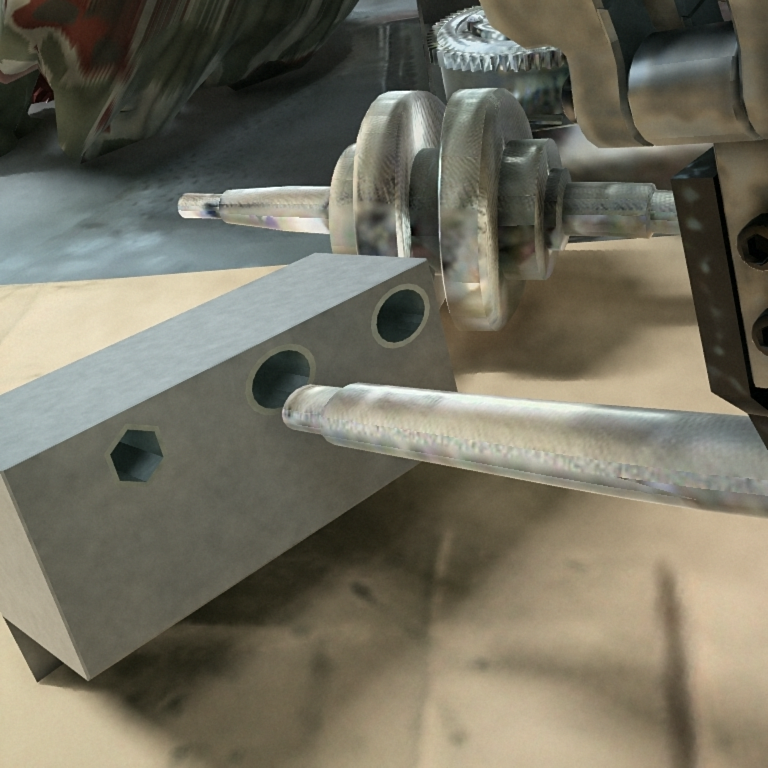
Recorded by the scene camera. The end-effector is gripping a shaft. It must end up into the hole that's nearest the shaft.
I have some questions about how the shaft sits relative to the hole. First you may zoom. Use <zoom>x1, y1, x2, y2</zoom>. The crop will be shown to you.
<zoom>150, 200, 600, 650</zoom>
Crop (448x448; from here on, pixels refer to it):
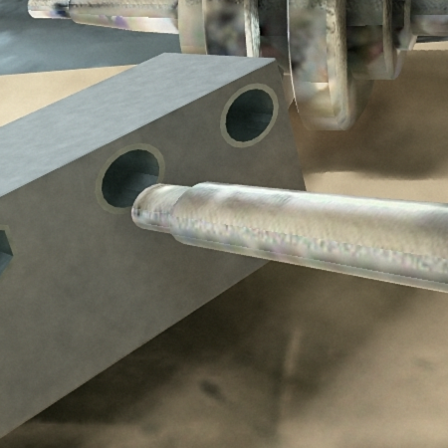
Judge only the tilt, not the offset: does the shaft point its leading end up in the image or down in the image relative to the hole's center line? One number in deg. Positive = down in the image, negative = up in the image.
+3
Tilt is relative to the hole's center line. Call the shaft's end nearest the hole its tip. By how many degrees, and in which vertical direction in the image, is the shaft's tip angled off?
3° down
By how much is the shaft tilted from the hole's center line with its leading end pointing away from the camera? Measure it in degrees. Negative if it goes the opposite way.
+2
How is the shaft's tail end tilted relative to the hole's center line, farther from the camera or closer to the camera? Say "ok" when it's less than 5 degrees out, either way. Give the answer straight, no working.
ok
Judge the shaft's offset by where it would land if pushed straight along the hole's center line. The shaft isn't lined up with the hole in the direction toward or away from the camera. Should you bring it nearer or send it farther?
Farther
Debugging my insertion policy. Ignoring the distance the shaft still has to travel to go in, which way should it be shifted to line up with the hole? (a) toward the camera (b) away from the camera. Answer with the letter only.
b
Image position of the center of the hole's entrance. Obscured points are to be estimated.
(131, 178)
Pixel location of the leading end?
(153, 206)
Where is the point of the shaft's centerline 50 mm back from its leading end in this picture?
(316, 228)
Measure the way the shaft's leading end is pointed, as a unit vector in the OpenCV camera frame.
[-0.65, -0.06, 0.76]
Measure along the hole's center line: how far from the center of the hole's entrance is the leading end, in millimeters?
16.6 mm
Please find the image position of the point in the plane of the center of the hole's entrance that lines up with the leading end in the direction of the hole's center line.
(110, 195)
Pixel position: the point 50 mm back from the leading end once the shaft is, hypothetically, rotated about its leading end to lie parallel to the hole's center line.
(318, 245)
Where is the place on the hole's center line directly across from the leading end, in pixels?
(174, 187)
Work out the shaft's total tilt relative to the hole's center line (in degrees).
4 degrees
